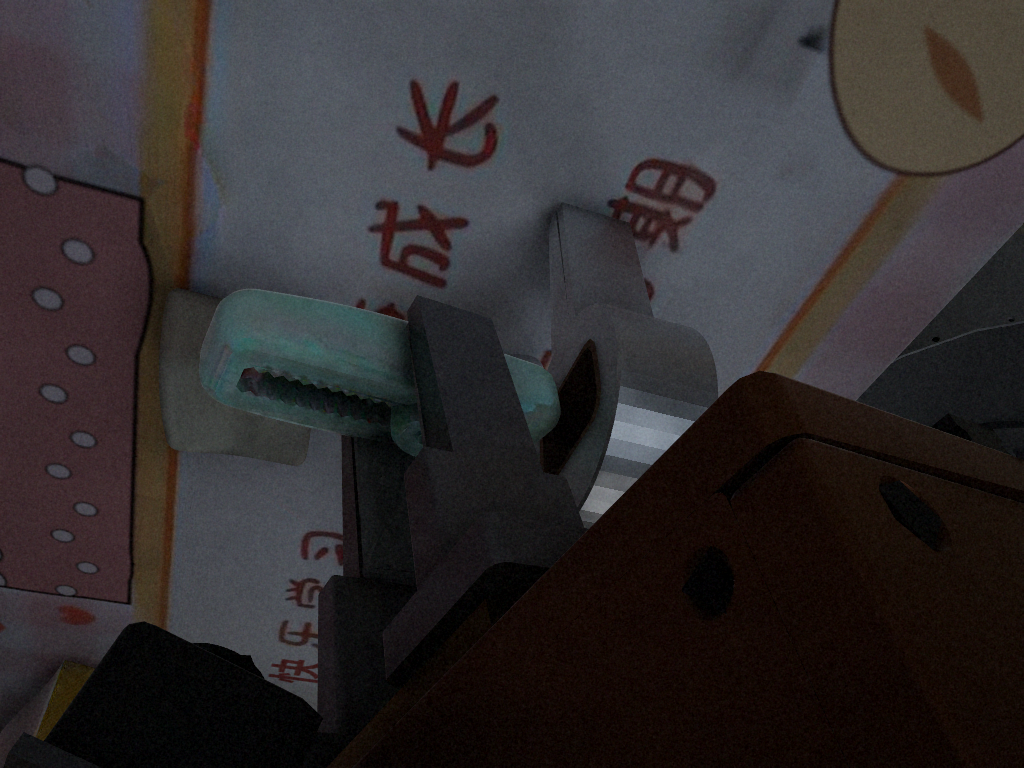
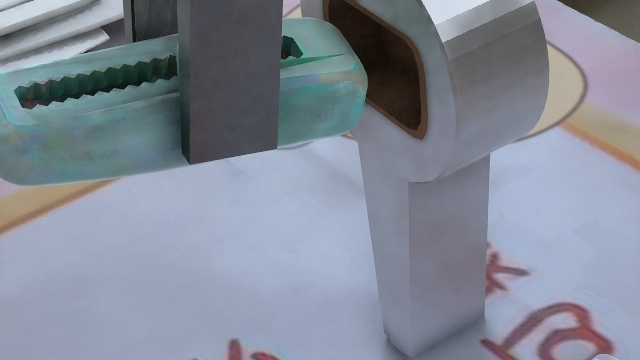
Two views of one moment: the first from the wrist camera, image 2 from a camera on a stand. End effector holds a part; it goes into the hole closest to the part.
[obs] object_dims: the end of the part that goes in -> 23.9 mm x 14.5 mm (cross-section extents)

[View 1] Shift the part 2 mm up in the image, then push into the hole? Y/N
No. Swing the part's back end 13° farther from the camera, pivoting on its leading end. Roll it 7° counterclockwise, as seen from its back end. Then make that move, and guide it straight in.
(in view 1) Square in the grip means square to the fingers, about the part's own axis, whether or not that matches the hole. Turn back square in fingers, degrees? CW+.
-11°
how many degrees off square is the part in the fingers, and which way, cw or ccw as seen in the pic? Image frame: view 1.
11° cw
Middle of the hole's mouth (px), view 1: [567, 415]
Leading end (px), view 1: [541, 419]
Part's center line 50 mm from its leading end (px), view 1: [316, 365]
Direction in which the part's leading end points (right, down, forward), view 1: [0.86, 0.22, 0.46]
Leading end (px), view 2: [352, 68]
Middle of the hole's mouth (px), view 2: [373, 62]
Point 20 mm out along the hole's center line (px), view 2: [286, 102]
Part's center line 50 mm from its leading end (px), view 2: [94, 115]
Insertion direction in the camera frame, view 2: [0.82, -0.40, 0.40]
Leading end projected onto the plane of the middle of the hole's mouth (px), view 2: [376, 57]
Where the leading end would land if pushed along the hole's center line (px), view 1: [565, 425]
